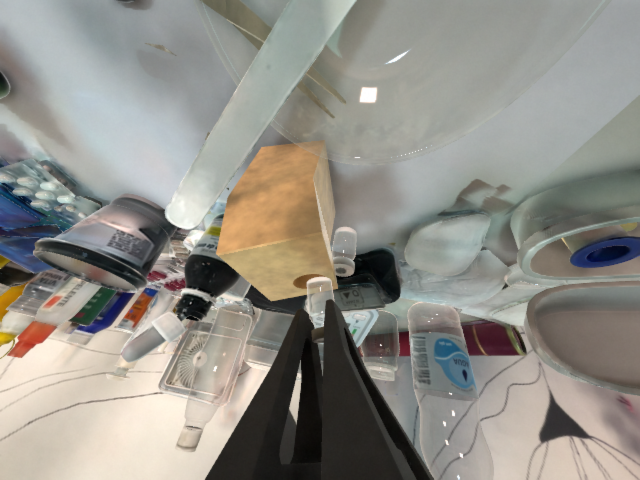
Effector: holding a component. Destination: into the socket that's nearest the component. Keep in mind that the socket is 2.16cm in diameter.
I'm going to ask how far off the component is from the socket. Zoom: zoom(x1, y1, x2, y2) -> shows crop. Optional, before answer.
zoom(260, 240, 360, 340)
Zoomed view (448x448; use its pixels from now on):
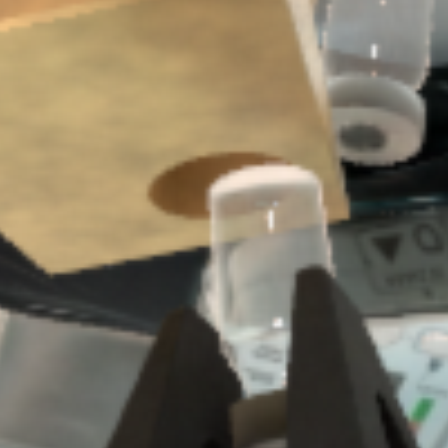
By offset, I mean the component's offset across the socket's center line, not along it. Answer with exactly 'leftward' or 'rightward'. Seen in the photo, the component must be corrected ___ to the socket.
leftward
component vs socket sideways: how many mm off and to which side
5.7 mm, right
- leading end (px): [264, 190]
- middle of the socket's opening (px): [224, 187]
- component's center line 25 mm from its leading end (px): [284, 370]
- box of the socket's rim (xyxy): [148, 152, 299, 218]
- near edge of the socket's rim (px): [218, 153]
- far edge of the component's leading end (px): [266, 214]
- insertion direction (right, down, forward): [-0.12, -0.80, 0.58]
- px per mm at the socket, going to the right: 7.0
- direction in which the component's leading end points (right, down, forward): [-0.11, -0.79, 0.60]
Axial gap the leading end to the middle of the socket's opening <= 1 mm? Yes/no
yes
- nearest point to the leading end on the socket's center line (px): [224, 191]
